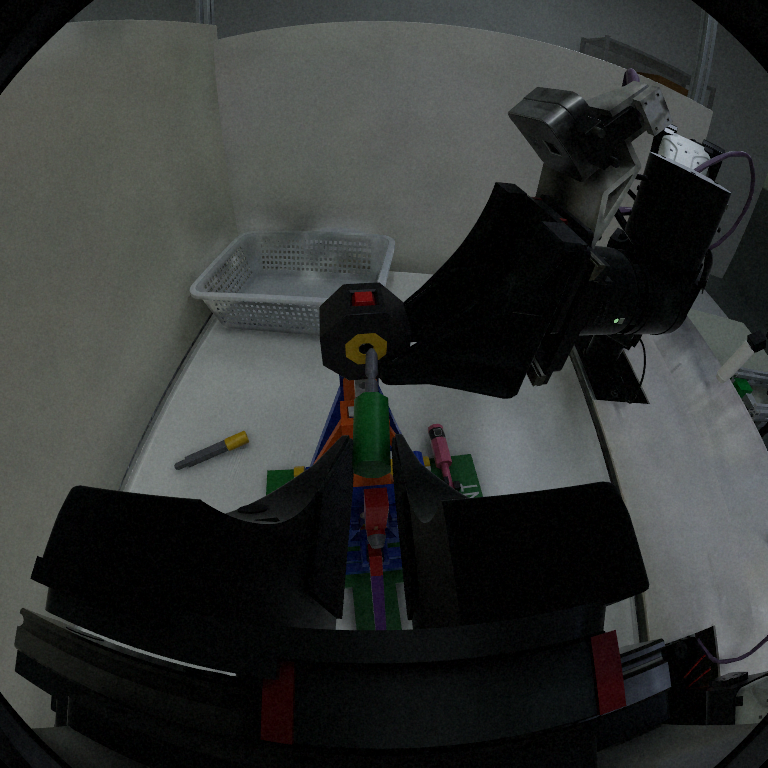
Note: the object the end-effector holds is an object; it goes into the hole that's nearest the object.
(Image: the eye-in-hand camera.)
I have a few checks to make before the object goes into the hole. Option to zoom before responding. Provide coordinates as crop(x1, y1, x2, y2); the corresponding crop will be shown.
crop(310, 300, 410, 400)
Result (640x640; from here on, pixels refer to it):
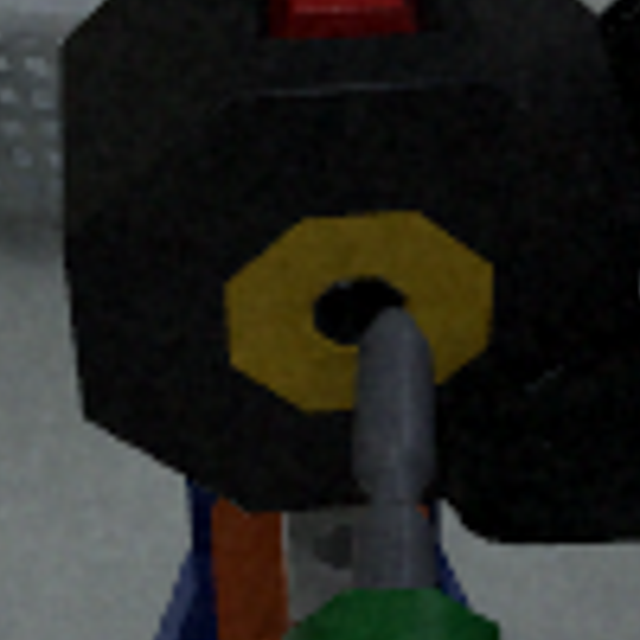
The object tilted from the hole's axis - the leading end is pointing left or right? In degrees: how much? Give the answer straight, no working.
Right, 7 degrees
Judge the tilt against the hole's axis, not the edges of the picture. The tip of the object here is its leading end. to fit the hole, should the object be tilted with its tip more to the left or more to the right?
left
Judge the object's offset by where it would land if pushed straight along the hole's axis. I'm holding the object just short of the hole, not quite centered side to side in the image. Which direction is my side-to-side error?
Rightward.
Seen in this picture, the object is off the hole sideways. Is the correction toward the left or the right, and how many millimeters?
Toward the left, 2.7 mm
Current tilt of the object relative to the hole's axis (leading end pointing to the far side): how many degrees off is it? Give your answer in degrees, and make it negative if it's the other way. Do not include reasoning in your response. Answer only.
0
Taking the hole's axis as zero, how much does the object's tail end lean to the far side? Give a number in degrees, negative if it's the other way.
0
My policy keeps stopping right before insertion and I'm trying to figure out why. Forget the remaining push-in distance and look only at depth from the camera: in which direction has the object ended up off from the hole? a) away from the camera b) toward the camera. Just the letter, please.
b
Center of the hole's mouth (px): [359, 314]
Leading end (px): [394, 318]
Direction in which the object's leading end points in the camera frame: [-0.02, -0.76, 0.65]
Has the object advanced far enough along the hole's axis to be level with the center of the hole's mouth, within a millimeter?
No
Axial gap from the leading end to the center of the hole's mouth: 8.2 mm
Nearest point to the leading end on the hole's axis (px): [370, 383]
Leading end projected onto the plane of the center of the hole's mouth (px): [382, 250]
